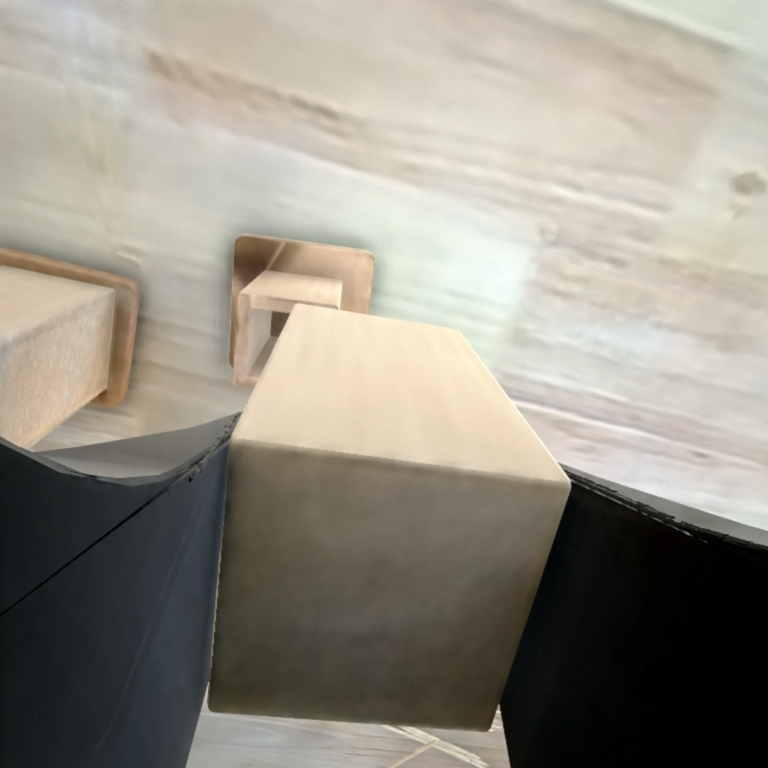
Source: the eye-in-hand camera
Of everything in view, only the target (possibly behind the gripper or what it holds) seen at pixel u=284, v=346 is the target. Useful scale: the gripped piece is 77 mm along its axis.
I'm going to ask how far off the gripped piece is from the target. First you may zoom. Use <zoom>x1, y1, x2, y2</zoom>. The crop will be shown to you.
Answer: <zoom>110, 150, 580, 620</zoom>
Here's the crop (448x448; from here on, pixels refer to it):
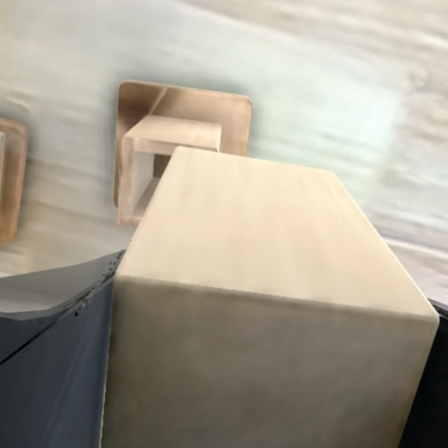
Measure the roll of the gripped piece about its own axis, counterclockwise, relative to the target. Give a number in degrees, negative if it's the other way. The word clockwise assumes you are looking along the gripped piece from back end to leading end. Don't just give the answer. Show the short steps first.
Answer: Across its leading end, its midline runs from [166, 223] to [318, 244]
Matched to the target, that would run from [166, 225] to [318, 242]
So it's rolled about 1° clockwise
So: -1
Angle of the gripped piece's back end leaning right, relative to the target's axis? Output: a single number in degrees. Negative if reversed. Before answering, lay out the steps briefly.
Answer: Leading end at [243, 234]
50 mm back along its center line: [249, 329]
If it were straight, that would be at [247, 328]
The difference has a component of 1.8 px right
At about 5.32 px/mm, that's 1.8 / 5.32 = 0.3 mm
Its back end leans asin(0.3 / 50) = 0° that way
So: 0
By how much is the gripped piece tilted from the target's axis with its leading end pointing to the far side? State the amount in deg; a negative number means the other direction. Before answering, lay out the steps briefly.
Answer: Leading end at [243, 234]
50 mm back along its center line: [249, 329]
If it were straight, that would be at [247, 328]
The difference has a component of 1.0 px to the far side
At about 4.75 px/mm, that's 1.0 / 4.75 = 0.2 mm
Its back end leans asin(0.2 / 50) = 0° that way
So: 0
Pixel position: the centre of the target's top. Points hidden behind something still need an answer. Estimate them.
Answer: [166, 187]
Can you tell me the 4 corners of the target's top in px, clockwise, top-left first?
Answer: [120, 134], [219, 147], [209, 236], [115, 226]
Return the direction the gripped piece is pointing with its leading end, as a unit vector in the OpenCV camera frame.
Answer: [-0.05, -0.34, 0.94]
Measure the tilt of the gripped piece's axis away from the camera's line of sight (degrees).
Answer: 21
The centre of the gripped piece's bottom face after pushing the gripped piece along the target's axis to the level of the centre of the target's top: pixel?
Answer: [241, 199]
